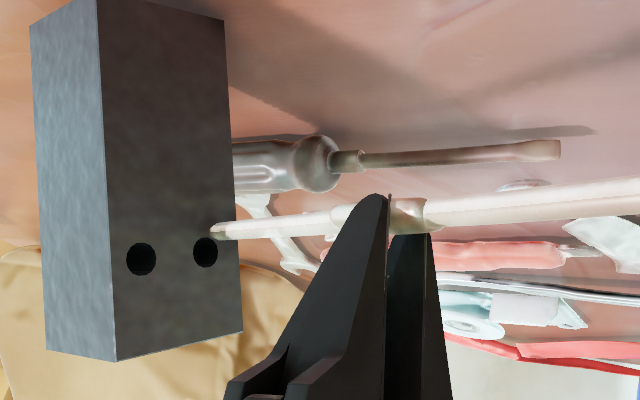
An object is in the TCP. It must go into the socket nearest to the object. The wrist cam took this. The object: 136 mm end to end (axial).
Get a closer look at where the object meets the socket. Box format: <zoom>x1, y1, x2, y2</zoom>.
<zoom>150, 160, 290, 300</zoom>
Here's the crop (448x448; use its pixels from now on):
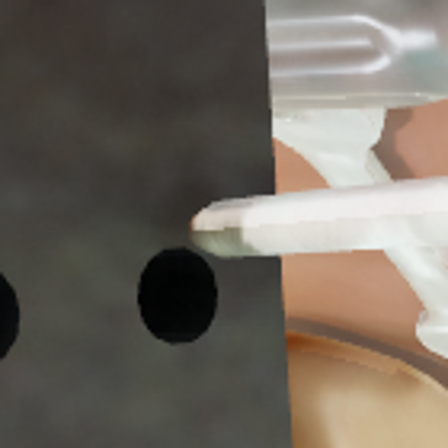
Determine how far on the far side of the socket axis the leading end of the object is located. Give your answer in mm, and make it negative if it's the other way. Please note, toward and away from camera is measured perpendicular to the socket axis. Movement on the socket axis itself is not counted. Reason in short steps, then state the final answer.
Leading end at (202, 230), socket at (178, 295)
Gap along the axis ≈ 1.0 mm
Pushed straight in, it lands at (195, 231)
Its miss has a component of 18.8 px to the far side
Scale that way ≈ 9.85 px/mm
Offset = 18.8 / 9.85 = 1.9 mm
Answer: 1.9
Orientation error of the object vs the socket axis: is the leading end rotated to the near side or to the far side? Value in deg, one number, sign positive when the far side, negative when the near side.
13
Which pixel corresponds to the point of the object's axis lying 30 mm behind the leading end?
(394, 215)
